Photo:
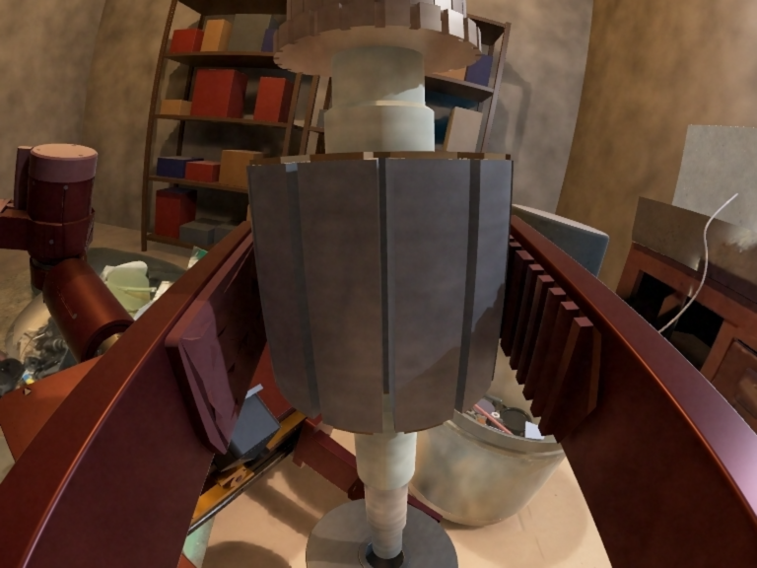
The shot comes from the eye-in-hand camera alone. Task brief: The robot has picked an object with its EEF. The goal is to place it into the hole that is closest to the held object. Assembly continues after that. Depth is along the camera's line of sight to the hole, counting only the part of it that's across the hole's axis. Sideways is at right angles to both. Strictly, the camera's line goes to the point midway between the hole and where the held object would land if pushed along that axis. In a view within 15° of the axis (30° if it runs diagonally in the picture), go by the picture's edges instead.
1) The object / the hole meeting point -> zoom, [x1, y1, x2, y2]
[340, 468, 440, 568]
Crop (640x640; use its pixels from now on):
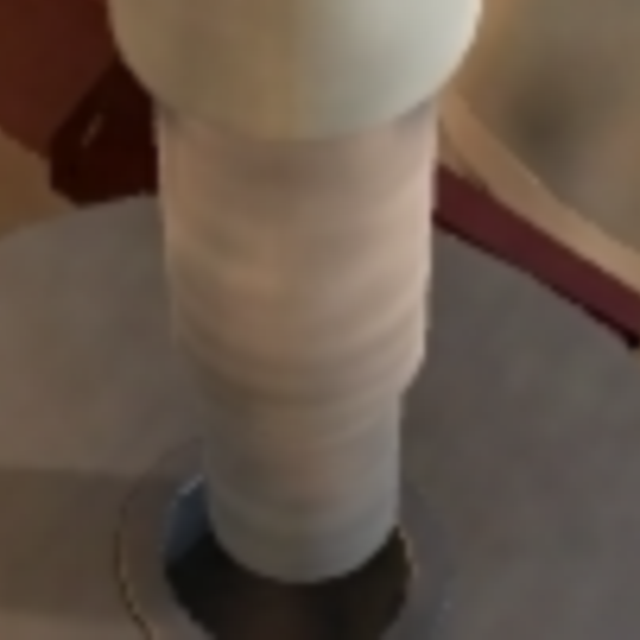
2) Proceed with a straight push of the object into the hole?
No. Tilt the object's rear end 11.2° right and 4.5° away from the camera, pivoting on its bottom. Then guide it straight in.
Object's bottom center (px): (302, 512)
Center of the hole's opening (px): (286, 558)
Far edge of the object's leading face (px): (333, 442)
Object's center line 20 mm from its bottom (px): (299, 324)
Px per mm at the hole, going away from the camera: 14.7
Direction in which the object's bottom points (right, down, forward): [0.02, 0.94, 0.35]
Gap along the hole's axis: 5.7 mm
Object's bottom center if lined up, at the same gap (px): (308, 513)
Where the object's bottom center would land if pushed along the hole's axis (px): (281, 558)
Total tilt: 12.0°
